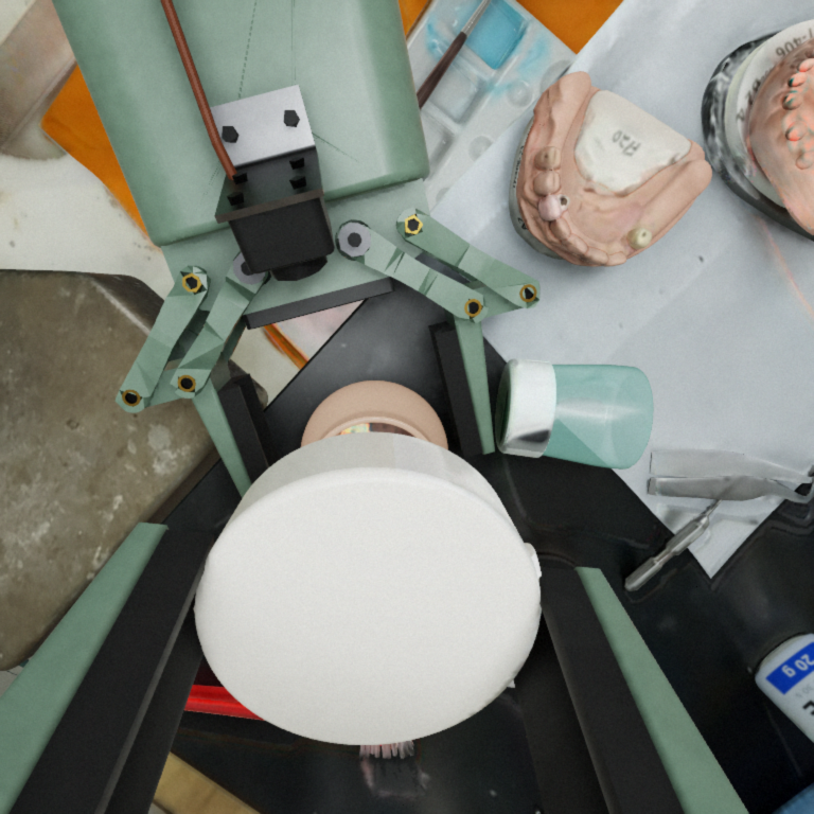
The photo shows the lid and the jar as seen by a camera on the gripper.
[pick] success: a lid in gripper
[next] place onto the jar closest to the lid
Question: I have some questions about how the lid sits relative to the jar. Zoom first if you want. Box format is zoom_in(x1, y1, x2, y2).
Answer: zoom_in(130, 290, 630, 790)
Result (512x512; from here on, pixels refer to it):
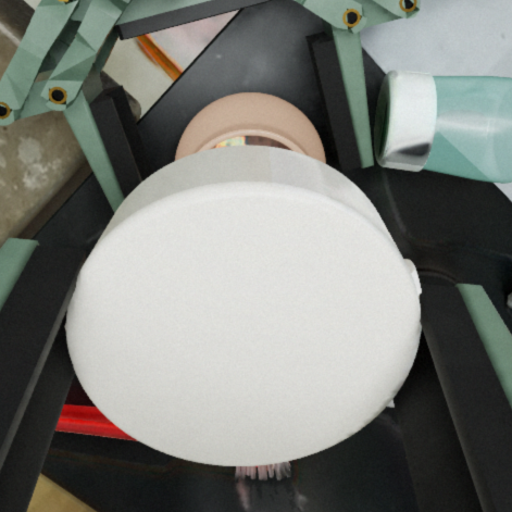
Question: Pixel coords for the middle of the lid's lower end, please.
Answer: x=248, y=277
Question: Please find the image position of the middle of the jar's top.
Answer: x=250, y=197
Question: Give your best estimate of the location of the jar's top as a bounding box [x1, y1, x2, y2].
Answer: [180, 129, 319, 262]
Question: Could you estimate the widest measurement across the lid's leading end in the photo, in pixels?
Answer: 293 px
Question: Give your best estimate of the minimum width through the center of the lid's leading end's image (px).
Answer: 242 px
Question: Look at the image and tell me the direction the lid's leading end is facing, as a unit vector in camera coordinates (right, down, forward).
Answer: [-0.05, -0.36, 0.93]
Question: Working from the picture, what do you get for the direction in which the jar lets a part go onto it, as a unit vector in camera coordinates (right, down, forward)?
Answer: [-0.06, -0.20, 0.98]
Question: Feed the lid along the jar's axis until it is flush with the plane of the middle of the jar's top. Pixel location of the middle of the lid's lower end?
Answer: x=250, y=159
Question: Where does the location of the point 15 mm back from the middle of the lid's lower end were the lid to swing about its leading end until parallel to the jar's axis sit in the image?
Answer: x=247, y=321
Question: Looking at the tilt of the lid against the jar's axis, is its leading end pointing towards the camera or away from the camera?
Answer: Towards
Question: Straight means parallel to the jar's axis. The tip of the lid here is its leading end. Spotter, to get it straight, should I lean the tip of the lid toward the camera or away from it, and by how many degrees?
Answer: Away from the camera, 9°
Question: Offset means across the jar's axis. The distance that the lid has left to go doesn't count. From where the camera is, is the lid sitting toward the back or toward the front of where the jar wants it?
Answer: front
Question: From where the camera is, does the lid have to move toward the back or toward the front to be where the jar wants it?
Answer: back
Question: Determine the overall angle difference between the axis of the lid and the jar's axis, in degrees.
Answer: 9°
